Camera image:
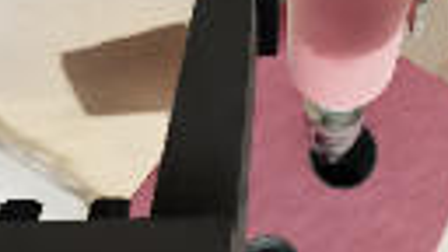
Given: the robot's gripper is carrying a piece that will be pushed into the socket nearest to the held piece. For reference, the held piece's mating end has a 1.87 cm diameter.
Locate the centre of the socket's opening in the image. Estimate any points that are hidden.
(343, 152)
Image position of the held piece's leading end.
(331, 131)
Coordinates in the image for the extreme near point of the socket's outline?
(338, 186)
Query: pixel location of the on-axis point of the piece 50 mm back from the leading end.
(341, 54)
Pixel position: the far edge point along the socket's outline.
(348, 119)
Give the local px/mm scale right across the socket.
3.3
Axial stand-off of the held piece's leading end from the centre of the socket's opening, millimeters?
Hard to tell from this far: about 2 to 27 mm. A closer look would help.
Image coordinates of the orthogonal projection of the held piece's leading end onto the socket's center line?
(345, 140)
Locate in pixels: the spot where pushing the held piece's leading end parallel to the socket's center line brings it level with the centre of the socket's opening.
(329, 143)
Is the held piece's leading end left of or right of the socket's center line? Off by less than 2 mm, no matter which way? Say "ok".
left
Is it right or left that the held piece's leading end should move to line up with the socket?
right
